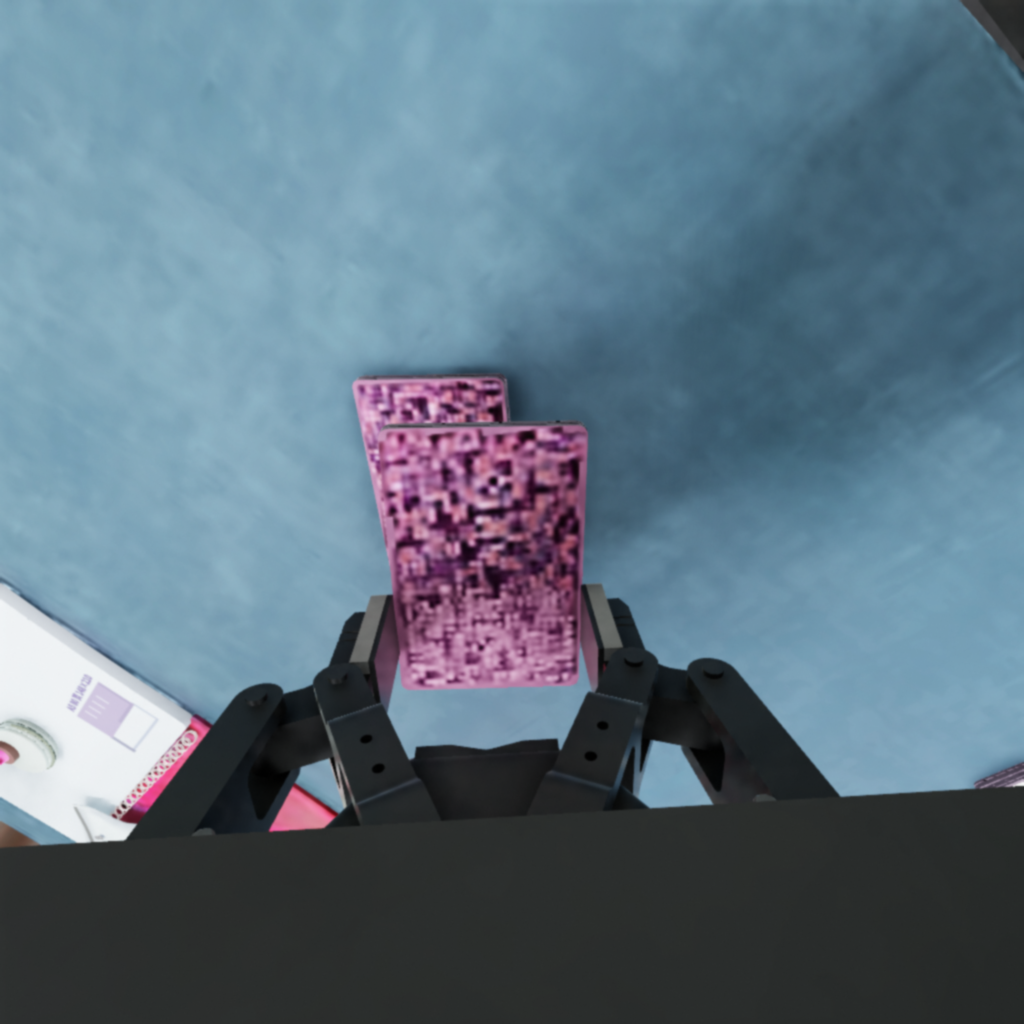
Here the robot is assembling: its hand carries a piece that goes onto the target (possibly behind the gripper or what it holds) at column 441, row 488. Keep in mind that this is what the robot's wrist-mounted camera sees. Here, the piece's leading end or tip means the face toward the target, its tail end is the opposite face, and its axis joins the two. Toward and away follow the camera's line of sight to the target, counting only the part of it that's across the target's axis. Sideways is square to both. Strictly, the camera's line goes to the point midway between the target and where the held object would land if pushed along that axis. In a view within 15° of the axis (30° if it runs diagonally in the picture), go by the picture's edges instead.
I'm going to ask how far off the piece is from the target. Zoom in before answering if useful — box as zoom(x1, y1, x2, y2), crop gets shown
zoom(70, 180, 690, 800)
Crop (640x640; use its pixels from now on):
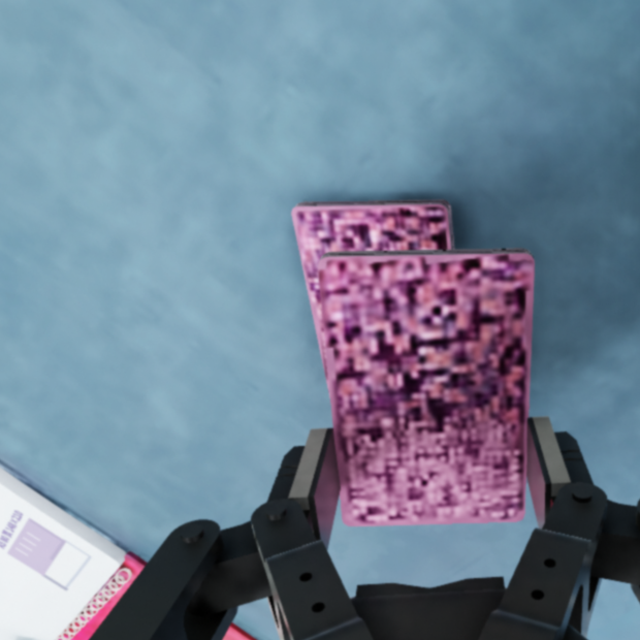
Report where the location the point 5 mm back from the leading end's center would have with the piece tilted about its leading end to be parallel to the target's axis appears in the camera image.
[426, 402]
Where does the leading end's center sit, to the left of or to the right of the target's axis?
Right
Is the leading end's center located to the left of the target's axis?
No
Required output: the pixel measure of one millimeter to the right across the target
2.6
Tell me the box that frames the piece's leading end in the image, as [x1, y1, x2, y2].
[319, 247, 532, 515]
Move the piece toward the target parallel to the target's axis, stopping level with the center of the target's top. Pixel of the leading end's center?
[464, 315]
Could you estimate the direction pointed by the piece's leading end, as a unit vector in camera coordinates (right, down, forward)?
[-0.03, -0.39, 0.92]
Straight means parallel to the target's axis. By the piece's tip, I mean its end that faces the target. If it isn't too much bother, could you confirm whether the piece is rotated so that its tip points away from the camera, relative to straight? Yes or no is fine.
Yes
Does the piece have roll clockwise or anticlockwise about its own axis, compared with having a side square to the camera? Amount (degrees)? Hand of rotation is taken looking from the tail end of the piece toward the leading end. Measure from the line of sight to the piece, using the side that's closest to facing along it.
2 degrees anticlockwise
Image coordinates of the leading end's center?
[430, 393]
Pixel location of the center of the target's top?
[383, 318]
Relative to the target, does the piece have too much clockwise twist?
Yes.
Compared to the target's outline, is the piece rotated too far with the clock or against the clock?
with
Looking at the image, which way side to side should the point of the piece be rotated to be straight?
Right
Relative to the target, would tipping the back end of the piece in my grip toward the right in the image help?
No
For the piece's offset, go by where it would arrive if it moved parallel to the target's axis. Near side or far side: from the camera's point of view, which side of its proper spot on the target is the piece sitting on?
Near side
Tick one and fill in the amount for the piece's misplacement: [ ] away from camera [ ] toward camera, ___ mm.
Toward camera, 19.0 mm
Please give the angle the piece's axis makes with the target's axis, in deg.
16
